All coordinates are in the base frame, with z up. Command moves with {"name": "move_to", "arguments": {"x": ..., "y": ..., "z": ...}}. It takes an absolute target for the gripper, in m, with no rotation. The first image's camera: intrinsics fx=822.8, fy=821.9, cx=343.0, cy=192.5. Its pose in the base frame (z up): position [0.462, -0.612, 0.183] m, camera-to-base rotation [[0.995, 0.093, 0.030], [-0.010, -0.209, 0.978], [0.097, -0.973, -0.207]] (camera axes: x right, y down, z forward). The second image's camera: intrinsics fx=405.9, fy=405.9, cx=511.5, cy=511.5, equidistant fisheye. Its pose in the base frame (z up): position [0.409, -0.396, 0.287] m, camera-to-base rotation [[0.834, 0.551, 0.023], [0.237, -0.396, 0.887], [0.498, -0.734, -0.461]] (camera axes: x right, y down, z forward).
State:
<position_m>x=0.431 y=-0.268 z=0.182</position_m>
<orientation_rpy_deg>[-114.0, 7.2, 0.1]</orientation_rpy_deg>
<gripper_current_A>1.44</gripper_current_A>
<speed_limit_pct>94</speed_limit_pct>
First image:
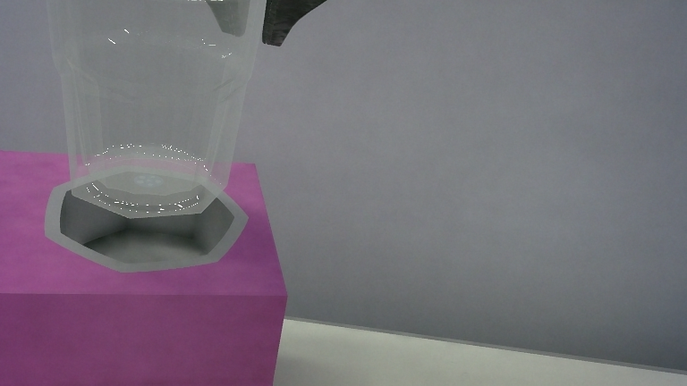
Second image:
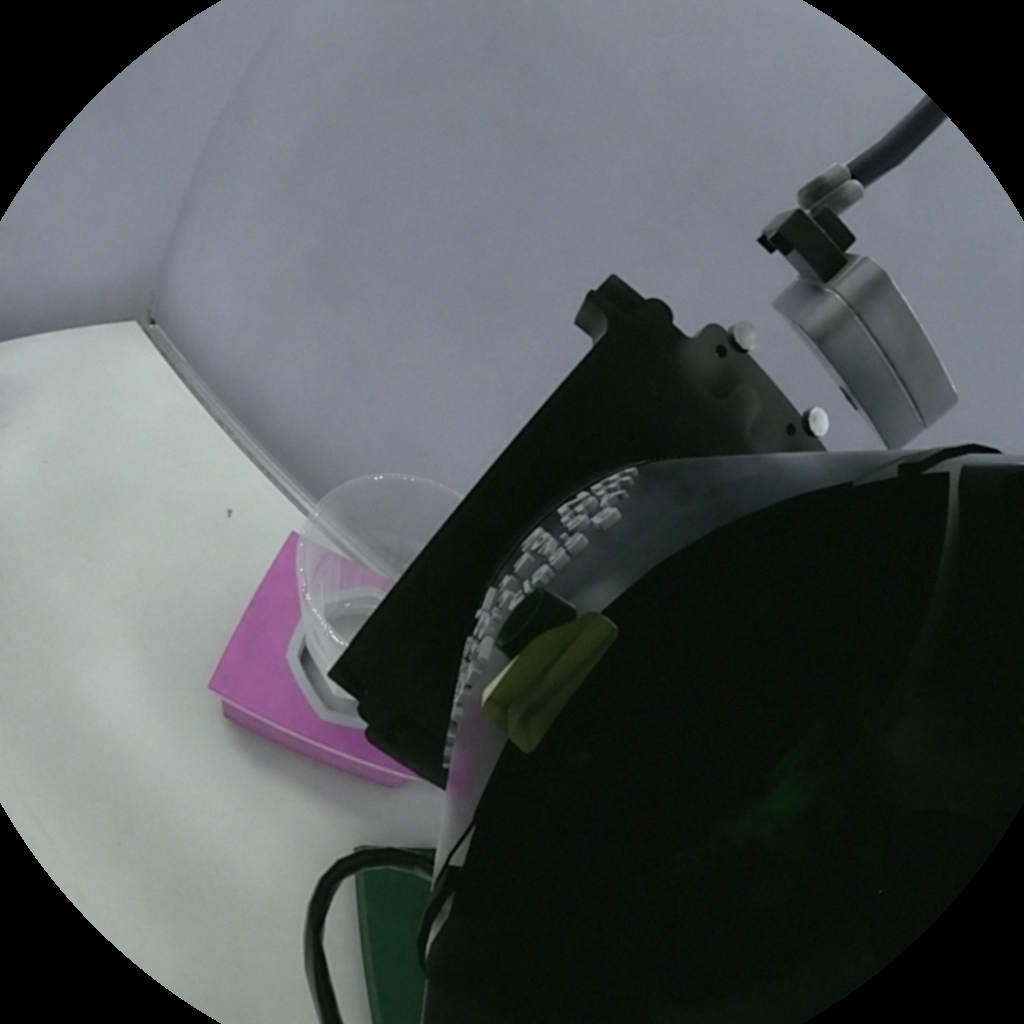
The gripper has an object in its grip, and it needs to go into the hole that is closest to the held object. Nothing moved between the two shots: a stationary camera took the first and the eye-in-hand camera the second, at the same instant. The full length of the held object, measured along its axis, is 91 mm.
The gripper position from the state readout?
x=0.431 y=-0.268 z=0.182

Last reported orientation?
[-114.0, 7.2, 0.1]

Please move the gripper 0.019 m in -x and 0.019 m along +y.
{"name": "move_to", "arguments": {"x": 0.412, "y": -0.249, "z": 0.182}}
